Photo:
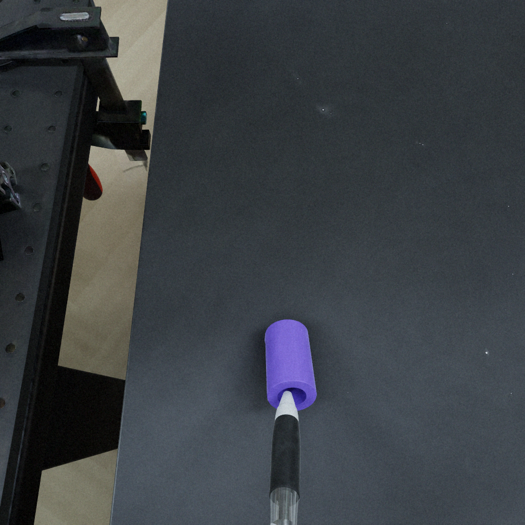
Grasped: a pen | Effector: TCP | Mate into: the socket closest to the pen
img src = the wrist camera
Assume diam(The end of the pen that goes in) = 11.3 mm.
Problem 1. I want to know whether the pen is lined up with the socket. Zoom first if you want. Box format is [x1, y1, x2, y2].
[230, 340, 370, 480]
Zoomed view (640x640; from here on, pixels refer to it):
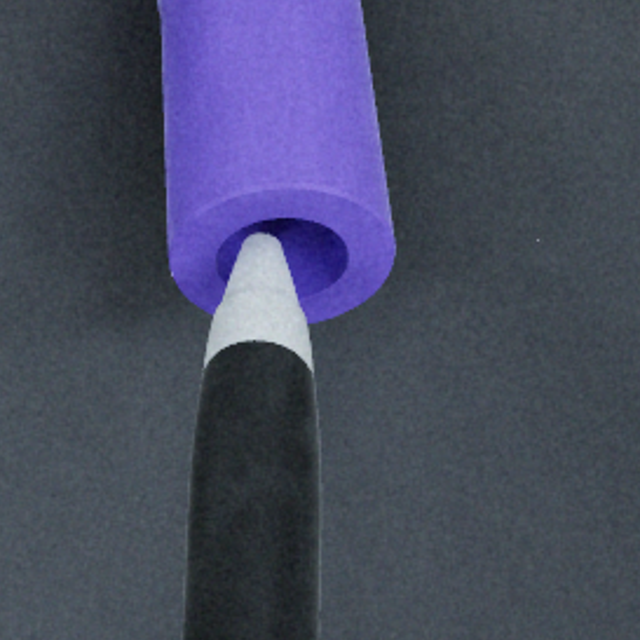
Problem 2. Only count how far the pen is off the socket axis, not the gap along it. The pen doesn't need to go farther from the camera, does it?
Yes, it does.
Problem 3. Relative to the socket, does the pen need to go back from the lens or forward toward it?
Back from the lens, 4 mm.
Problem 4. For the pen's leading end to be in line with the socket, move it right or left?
Right
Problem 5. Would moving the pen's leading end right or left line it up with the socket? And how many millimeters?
Right, 2 mm
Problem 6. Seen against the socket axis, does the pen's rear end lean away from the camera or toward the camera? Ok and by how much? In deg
Toward, 12°
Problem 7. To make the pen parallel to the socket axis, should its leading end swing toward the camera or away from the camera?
Toward
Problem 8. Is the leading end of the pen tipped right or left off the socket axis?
Right
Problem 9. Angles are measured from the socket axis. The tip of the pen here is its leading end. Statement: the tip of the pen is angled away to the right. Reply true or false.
true
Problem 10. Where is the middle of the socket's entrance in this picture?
(282, 260)
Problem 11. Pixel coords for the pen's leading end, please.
(262, 246)
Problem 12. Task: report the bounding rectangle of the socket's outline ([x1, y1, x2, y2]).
[215, 218, 349, 300]
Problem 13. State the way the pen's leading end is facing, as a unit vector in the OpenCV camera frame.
[0.07, -0.41, 0.91]
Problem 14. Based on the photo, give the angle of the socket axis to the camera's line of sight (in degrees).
54°
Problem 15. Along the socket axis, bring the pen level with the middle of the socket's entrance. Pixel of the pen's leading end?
(261, 235)
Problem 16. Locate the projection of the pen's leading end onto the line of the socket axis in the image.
(283, 271)
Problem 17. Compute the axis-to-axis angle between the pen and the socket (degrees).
13°
